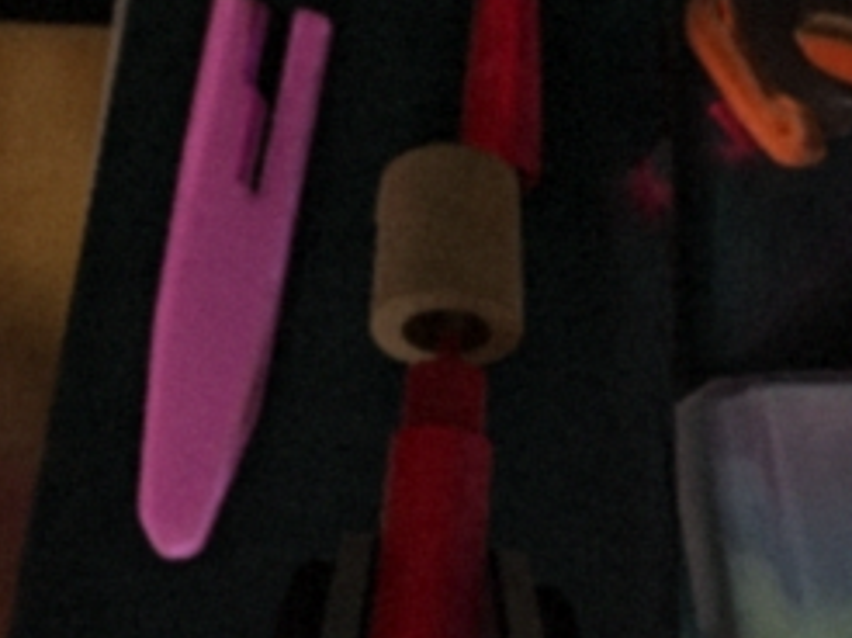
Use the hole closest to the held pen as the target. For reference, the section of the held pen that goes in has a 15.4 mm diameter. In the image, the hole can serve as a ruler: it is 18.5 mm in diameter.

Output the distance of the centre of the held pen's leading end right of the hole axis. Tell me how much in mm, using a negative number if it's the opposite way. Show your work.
Leading end at [450, 332], hole at [446, 332]
Gap along the axis ≈ 0.9 mm
Pushed straight in, it lands at [450, 328]
Its miss has a component of 4.0 px right
Scale that way ≈ 5.05 px/mm
Offset = 4.0 / 5.05 = 0.8 mm
So: 0.8
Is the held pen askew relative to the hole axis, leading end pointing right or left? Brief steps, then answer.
Leading end at [450, 332]
50 mm back along its center line: [427, 599]
If it were straight, that would be at [445, 594]
The difference has a component of 17.9 px left
At about 5.94 px/mm, that's 17.9 / 5.94 = 3.0 mm
Its back end leans asin(3.0 / 50) = 3° that way, so its leading end points right
So: right
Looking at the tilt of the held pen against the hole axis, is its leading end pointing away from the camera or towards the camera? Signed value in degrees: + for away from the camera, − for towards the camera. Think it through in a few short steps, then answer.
If it were straight, the held pen would be seen about 60° from end-on
It's seen about 65° from end-on
Its back end leans 65 - 60 = 5° away from the camera, so its leading end points towards the camera
So: -5
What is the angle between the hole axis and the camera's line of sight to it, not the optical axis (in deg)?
60
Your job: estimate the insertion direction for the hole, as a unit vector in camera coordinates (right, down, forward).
[0.03, -0.80, 0.60]
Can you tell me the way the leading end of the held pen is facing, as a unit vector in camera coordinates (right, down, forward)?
[0.09, -0.84, 0.54]
